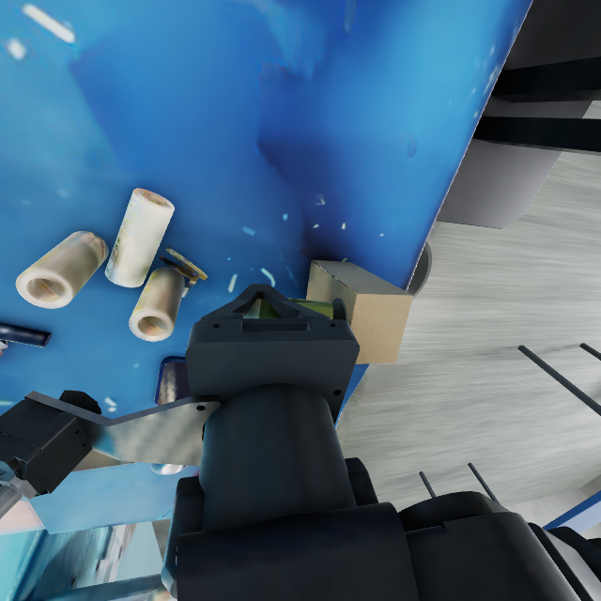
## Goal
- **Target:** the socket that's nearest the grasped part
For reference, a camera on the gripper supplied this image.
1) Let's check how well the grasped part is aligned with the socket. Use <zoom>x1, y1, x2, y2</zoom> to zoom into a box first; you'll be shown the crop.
<zoom>220, 240, 380, 400</zoom>
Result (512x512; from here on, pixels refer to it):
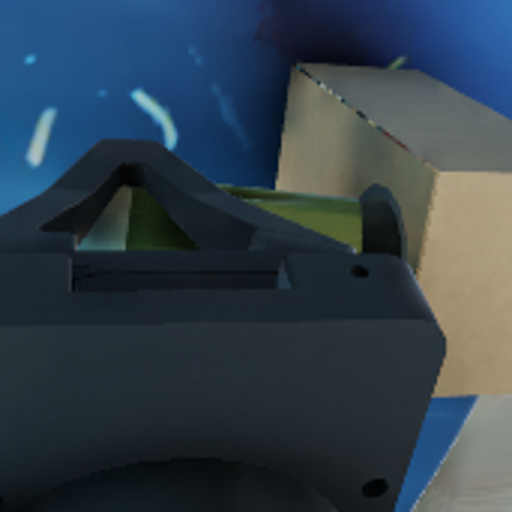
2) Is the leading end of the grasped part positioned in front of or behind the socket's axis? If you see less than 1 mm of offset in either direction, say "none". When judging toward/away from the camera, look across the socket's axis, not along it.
Behind
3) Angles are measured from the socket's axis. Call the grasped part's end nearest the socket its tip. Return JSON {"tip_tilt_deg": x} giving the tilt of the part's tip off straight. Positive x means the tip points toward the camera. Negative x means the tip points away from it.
{"tip_tilt_deg": 13}
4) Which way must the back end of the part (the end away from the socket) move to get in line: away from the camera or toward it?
Toward it
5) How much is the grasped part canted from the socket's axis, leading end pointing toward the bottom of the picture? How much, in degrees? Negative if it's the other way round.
+6
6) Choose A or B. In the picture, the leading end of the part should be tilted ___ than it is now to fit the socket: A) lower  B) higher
B
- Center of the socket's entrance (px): [375, 256]
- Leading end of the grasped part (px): [350, 255]
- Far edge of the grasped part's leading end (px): [341, 256]
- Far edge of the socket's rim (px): [351, 256]
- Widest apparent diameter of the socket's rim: 123 px
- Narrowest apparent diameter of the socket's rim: 50 px
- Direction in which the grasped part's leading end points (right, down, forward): [0.99, 0.10, 0.05]
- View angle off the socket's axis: 66°
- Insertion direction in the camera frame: [0.96, 0.02, 0.28]
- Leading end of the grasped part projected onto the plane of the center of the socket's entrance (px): [363, 255]
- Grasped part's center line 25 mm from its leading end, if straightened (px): [245, 254]
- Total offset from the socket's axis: 6.9 mm
